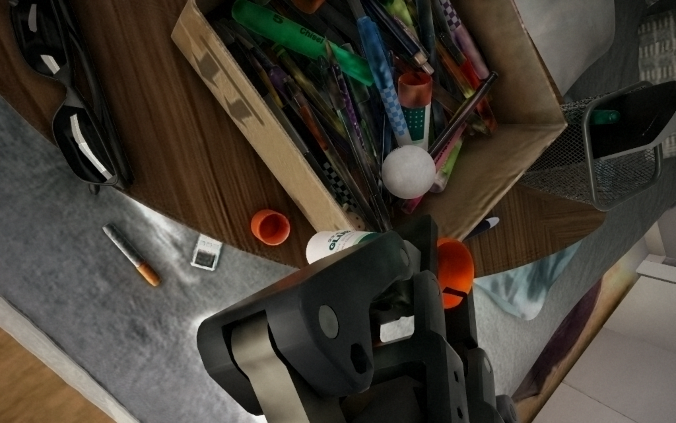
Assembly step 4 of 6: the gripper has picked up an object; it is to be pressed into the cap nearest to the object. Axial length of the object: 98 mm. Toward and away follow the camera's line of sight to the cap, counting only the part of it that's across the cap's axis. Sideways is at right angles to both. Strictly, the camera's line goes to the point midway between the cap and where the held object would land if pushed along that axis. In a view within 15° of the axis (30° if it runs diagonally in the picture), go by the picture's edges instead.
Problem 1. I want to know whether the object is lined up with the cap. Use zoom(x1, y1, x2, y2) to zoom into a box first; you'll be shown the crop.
zoom(250, 180, 390, 320)
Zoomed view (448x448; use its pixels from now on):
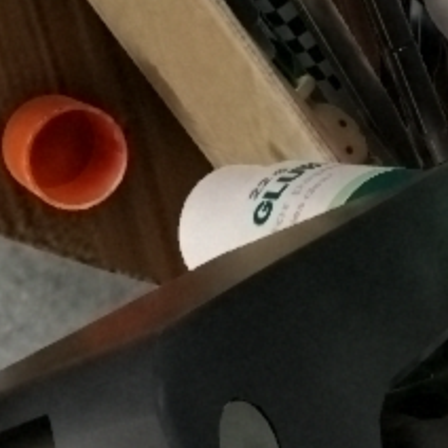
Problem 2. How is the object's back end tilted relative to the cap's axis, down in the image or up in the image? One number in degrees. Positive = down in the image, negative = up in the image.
-8.5
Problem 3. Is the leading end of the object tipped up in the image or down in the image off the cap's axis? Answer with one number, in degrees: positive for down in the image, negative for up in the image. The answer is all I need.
8.5
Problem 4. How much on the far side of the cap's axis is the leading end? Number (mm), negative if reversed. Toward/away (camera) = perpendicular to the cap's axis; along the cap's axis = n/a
-3.2
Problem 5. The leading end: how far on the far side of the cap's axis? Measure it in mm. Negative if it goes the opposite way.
-3.2
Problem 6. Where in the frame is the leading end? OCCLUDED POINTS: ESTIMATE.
(237,229)
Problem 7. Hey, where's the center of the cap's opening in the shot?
(77,157)
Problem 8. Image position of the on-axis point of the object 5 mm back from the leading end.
(251,232)
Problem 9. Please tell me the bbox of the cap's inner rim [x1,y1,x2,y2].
[29, 110, 122, 204]
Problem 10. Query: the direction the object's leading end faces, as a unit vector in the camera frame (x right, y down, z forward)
[-0.51, 0.00, 0.86]
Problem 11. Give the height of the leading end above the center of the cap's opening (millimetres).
103.8
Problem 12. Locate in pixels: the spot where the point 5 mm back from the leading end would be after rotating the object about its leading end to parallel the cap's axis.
(248,235)
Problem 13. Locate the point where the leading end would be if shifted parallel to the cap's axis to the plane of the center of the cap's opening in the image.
(71,142)
